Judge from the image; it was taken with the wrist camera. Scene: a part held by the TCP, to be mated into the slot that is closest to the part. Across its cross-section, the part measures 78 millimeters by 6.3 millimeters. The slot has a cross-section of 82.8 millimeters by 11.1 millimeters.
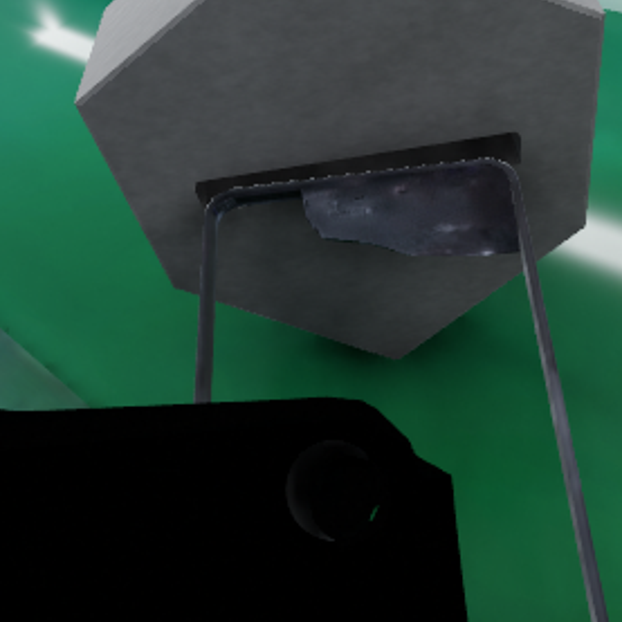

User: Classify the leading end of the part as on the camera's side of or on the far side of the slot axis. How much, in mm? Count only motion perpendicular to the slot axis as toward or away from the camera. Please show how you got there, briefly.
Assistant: Leading end at (358, 178), slot at (356, 173)
Gap along the axis ≈ 1.6 mm
Pushed straight in, it lands at (357, 174)
Its miss has a component of 0.9 px away from the camera
Scale that way ≈ 2.88 px/mm
Offset = 0.9 / 2.88 = 0.3 mm
Answer: Far side, 0.3 mm
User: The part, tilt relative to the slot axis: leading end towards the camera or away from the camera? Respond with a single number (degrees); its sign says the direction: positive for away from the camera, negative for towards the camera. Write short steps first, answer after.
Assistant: If it were straight, the part would be seen about 44° from end-on
It's seen about 57° from end-on
Its back end leans 57 - 44 = 13° away from the camera, so its leading end points towards the camera
Answer: -13
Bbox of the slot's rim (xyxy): [191, 130, 520, 212]
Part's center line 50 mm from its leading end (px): (371, 369)
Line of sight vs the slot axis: 43°
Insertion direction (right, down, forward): [-0.06, -0.72, 0.70]
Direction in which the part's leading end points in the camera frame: [-0.06, -0.85, 0.52]
